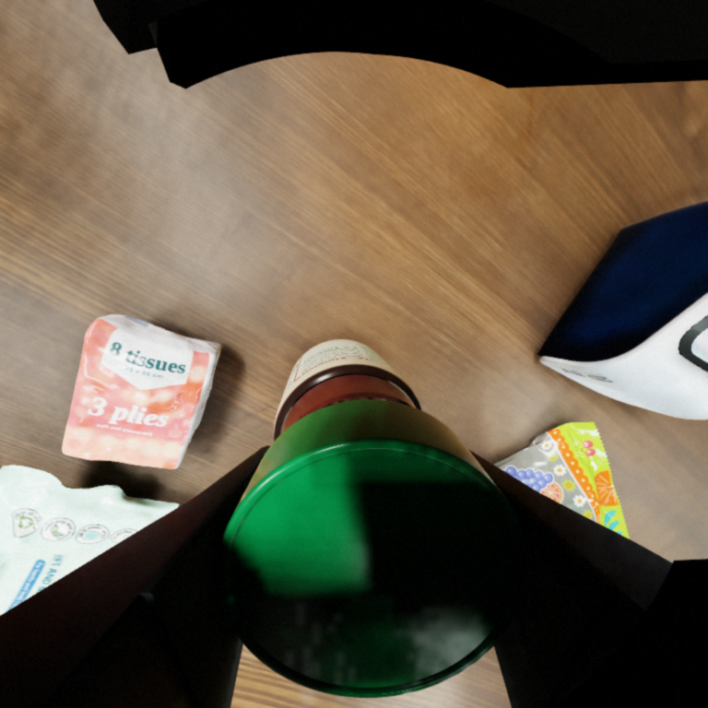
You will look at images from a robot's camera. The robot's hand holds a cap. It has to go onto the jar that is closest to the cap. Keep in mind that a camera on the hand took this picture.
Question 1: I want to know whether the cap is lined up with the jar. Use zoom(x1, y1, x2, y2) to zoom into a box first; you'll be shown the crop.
zoom(170, 320, 530, 680)
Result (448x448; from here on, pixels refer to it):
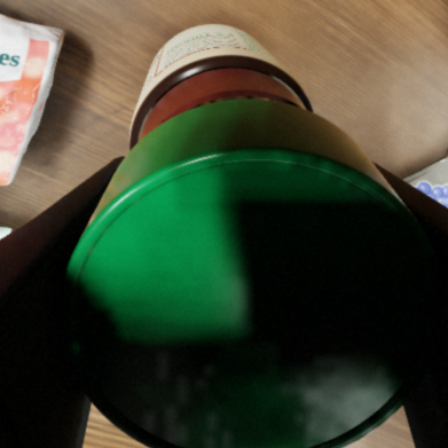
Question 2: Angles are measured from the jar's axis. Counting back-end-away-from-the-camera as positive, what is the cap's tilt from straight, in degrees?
-5 degrees
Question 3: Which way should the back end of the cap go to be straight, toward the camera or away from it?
Away from the camera, by 5°.
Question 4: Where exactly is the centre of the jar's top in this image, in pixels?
[236, 186]
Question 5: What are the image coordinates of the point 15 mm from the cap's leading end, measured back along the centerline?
[251, 297]
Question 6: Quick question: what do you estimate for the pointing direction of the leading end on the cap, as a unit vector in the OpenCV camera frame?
[-0.02, -0.18, 0.98]
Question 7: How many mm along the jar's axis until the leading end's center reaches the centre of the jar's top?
17.5 mm
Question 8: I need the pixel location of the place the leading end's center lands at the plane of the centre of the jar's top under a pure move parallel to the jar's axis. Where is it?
[234, 185]
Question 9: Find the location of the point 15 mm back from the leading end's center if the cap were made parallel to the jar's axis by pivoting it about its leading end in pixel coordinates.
[260, 300]
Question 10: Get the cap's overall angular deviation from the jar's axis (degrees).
8
